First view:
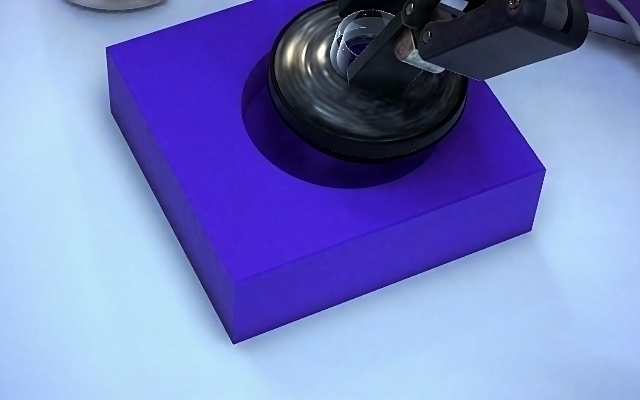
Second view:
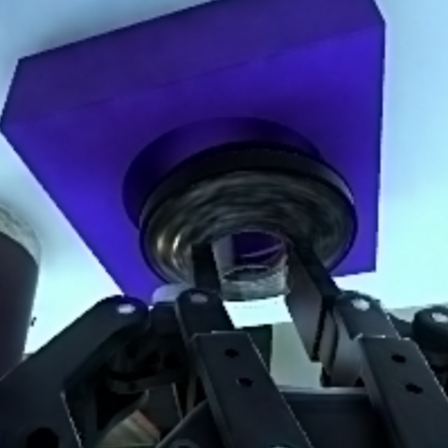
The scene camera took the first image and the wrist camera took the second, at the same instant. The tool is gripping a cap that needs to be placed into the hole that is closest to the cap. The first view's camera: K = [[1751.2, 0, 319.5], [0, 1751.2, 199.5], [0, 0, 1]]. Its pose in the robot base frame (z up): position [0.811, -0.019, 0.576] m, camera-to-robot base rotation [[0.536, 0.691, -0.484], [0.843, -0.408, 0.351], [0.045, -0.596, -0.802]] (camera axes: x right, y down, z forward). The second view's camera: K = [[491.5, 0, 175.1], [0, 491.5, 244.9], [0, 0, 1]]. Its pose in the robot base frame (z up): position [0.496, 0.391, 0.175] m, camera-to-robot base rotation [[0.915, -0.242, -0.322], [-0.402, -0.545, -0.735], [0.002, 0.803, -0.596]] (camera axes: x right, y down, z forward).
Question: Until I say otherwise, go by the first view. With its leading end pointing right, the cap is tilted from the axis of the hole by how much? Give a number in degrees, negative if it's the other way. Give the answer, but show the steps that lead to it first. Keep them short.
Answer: Leading end at [365, 93]
30 mm back along its center line: [373, 42]
If it were straight, that would be at [371, 42]
The difference has a component of 1.8 px right
At about 2.66 px/mm, that's 1.8 / 2.66 = 0.7 mm
Its back end leans asin(0.7 / 30) = 1° that way, so its leading end points left
So: -1

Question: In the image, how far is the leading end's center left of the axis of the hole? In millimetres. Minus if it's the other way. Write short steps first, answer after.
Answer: Leading end at [365, 93], hole at [344, 106]
Gap along the axis ≈ 13.2 mm
Pushed straight in, it lands at [363, 115]
Its miss has a component of 19.9 px right
Scale that way ≈ 2.53 px/mm
Offset = 19.9 / 2.53 = 7.9 mm
So: -7.9

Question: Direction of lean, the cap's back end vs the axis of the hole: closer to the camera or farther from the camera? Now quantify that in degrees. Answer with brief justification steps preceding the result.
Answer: Leading end at [365, 93]
30 mm back along its center line: [373, 42]
If it were straight, that would be at [371, 42]
The difference has a component of 0.5 px farther from the camera
At about 1.99 px/mm, that's 0.5 / 1.99 = 0.3 mm
Its back end leans asin(0.3 / 30) = 1° that way, so its leading end points closer to the camera
So: farther, 1°

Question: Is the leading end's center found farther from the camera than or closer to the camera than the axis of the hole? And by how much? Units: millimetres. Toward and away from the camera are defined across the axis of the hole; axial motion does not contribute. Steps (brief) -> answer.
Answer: The first view: leading end at [365, 93], hole at [344, 106]
The second view: leading end at [242, 212], hole at [224, 198]
Let g be the gap along the axis, d the offset away from the first view's camera, and s the offset to the right in the first view
s ≈ 7.9 mm
In the first view it looks 5.4 mm out along the axis: 0.64 g + 0.77 d - 0.01 s = 5.4
In the second view it looks 5.9 mm out along the axis: 0.75 g - 0.24 d - 0.62 s = 5.9
Solving: g = 13.2 mm, d = -3.8 mm
So: closer, 3.8 mm
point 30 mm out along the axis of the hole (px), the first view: [348, 56]
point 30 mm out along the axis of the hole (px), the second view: [229, 259]
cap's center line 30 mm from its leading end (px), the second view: [250, 279]
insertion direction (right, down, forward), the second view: [0.00, -0.80, 0.60]
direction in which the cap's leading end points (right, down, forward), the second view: [0.00, -0.79, 0.62]
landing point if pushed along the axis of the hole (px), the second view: [239, 187]

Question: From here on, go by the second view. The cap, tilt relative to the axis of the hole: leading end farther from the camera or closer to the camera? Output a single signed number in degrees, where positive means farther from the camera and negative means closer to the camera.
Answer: +1
